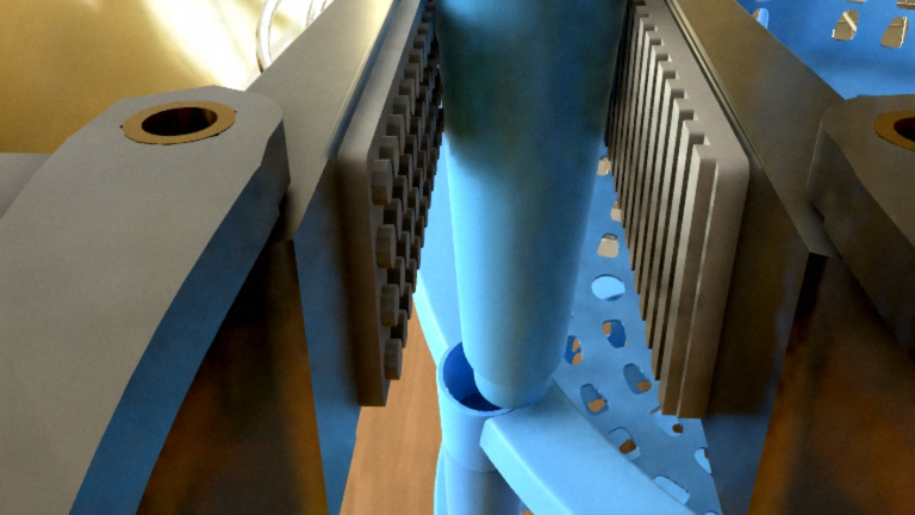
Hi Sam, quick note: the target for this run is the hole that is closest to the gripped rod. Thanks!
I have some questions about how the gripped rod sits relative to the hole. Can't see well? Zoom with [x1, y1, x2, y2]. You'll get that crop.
[340, 120, 710, 490]
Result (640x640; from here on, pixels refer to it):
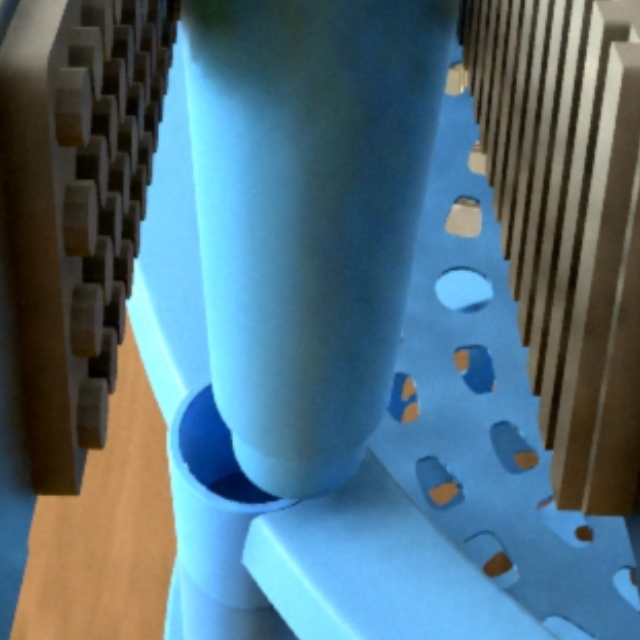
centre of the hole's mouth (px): [253, 436]
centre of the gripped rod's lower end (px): [299, 438]
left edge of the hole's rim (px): [180, 432]
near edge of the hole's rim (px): [250, 502]
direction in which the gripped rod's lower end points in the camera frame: [0.04, 0.50, 0.87]
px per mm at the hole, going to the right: 7.6
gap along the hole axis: 4 mm
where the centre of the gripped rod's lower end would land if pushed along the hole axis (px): [298, 453]

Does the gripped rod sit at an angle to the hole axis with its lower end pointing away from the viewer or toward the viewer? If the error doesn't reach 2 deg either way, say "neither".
away

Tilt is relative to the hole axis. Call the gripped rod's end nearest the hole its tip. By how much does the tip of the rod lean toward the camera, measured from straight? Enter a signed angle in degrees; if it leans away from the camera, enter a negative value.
-8.3°

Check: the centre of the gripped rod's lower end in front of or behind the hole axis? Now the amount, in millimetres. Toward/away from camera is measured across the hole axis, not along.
in front, 2 mm

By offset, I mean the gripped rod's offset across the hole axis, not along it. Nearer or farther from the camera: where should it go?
farther
